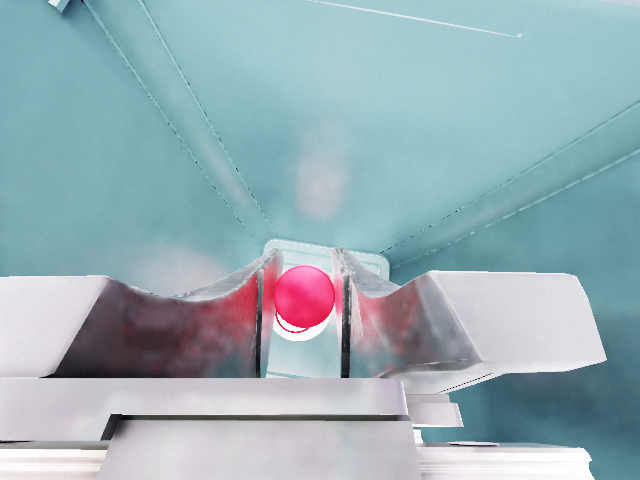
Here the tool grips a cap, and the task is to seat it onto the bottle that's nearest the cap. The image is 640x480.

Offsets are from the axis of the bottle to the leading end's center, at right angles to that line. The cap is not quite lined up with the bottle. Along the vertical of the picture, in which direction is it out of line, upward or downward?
Upward

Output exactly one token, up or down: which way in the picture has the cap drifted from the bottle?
up

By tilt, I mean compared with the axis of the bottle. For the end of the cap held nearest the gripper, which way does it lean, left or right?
left

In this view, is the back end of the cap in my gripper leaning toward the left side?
Yes

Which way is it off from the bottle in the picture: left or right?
Right

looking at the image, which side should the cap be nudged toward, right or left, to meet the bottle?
left

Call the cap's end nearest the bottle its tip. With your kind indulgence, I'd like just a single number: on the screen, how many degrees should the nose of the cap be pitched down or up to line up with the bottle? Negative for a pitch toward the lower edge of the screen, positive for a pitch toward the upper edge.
-8.3°

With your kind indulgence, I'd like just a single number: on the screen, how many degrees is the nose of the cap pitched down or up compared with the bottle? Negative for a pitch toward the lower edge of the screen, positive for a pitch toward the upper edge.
+8.3°
